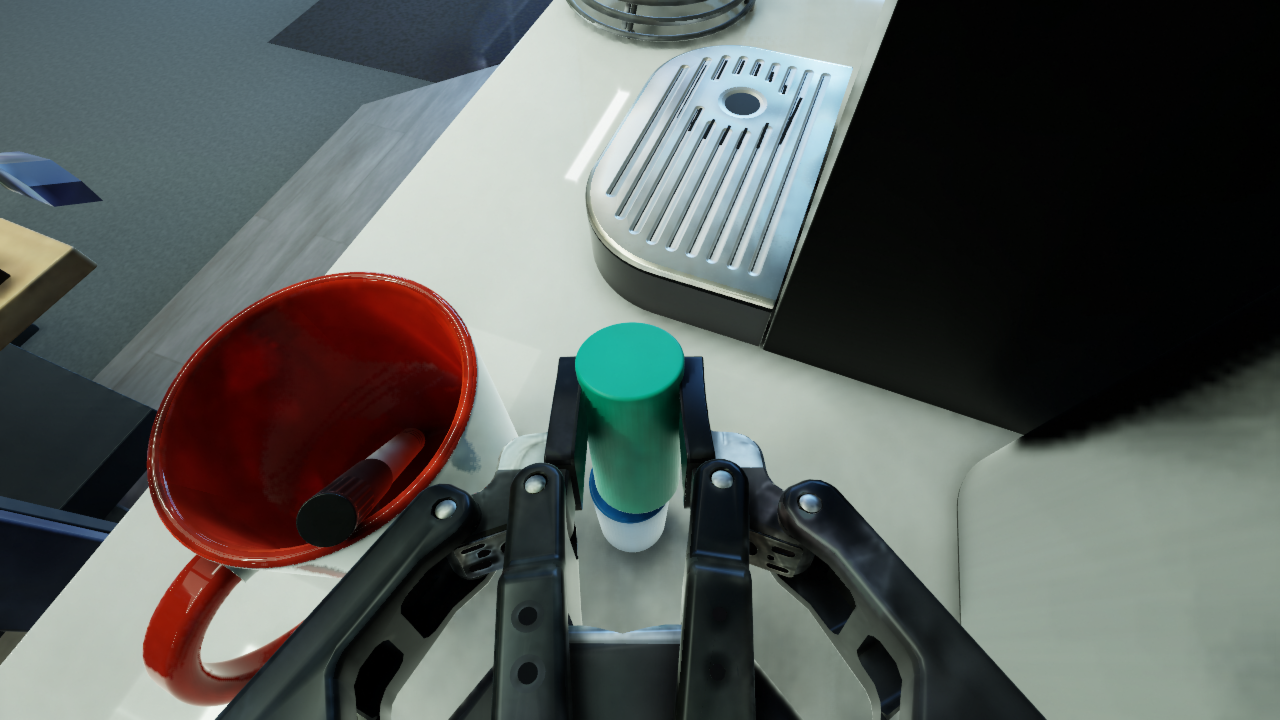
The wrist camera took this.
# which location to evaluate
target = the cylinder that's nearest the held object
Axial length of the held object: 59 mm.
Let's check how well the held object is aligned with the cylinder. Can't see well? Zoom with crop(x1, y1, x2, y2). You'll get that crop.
crop(520, 310, 760, 550)
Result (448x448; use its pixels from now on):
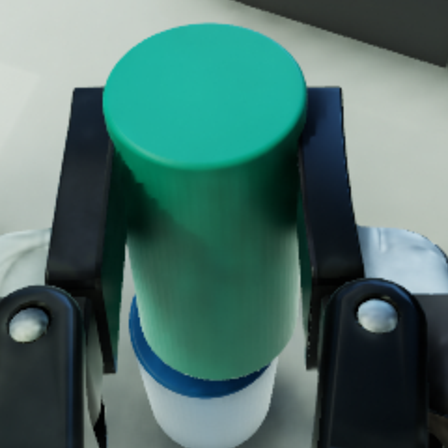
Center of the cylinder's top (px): (205, 318)
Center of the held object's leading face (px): (219, 309)
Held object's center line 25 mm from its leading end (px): (213, 229)
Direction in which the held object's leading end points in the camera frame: [0.03, 0.69, 0.72]
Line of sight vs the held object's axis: 31.7°
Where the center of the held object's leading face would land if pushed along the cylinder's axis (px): (219, 316)
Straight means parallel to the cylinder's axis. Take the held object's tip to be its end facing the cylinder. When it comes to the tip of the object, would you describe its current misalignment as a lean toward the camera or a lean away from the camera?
Toward
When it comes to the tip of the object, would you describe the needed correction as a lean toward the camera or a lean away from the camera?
Away
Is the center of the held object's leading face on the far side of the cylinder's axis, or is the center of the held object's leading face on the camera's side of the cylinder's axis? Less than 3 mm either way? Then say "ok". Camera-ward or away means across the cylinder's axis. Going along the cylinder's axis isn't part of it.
ok
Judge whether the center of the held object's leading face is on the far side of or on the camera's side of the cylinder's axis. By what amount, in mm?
0.2 mm to the far side
